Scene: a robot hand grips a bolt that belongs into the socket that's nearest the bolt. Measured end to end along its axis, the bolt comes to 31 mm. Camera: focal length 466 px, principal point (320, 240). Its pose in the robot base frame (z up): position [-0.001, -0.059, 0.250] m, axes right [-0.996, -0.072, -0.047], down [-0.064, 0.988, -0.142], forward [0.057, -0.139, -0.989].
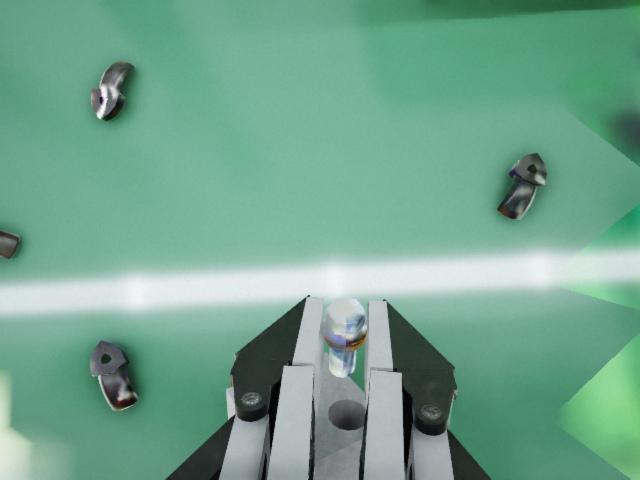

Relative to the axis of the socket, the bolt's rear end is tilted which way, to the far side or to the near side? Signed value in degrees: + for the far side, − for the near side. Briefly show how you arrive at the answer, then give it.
Leading end at (341, 367)
30 mm back along its center line: (345, 311)
If it were straight, that would be at (346, 299)
The difference has a component of 11.0 px to the near side
At about 1.65 px/mm, that's 11.0 / 1.65 = 6.7 mm
Its rear end leans asin(6.7 / 30) = 13° that way, so its leading end points to the far side
=> -13

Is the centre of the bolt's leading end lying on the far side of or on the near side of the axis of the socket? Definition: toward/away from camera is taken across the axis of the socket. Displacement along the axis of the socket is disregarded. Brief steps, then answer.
Leading end at (341, 367), socket at (347, 414)
Gap along the axis ≈ 20.8 mm
Pushed straight in, it lands at (339, 409)
Its miss has a component of 3.4 px to the far side
Scale that way ≈ 1.96 px/mm
Offset = 3.4 / 1.96 = 1.7 mm
=> far side

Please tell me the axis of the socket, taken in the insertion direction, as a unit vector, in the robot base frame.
[0.00, 0.83, -0.55]

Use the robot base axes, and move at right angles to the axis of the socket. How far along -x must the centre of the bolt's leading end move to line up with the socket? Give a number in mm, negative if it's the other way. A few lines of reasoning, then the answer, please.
Move right ≈ 3.5 mm, along [-1.00, 0.01, 0.02]
Move to the far side ≈ -1.7 mm, along [-0.02, -0.55, -0.83]
x: 3.5 × -1.0 + -1.7 × -0.02 = -3.5 mm
=> 3.5

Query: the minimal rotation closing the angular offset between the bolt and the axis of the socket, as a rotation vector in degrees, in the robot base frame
[13, 0, 0]

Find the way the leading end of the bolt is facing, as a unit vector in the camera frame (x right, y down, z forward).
[-0.01, 0.78, 0.62]
